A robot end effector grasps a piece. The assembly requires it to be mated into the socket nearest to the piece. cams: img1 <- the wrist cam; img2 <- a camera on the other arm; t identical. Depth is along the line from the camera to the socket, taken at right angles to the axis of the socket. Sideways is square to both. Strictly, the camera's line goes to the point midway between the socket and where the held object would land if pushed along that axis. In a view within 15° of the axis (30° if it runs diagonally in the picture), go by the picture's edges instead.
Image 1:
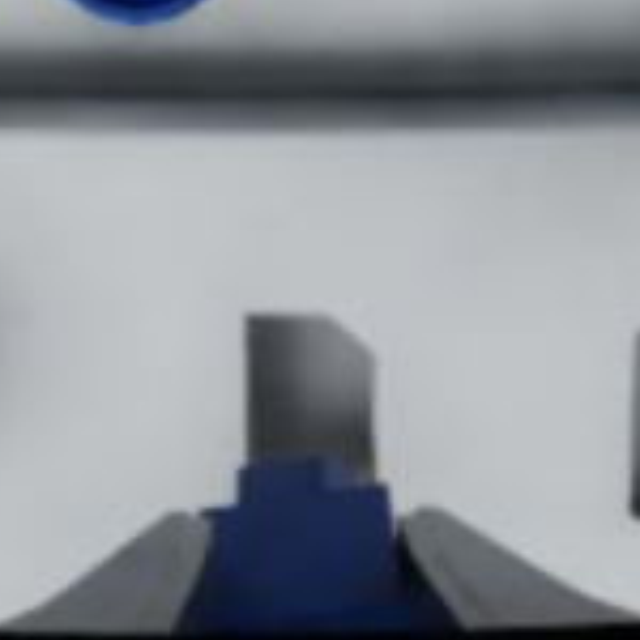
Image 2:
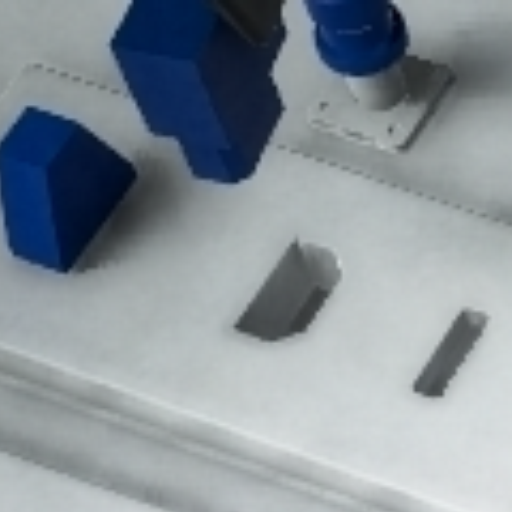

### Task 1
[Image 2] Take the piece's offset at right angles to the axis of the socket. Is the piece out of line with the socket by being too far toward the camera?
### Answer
No

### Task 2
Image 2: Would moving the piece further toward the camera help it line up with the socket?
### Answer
Yes

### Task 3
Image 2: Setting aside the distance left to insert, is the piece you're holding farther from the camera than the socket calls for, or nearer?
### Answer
Farther

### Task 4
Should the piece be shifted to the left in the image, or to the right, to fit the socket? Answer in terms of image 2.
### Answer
It should be shifted to the left.
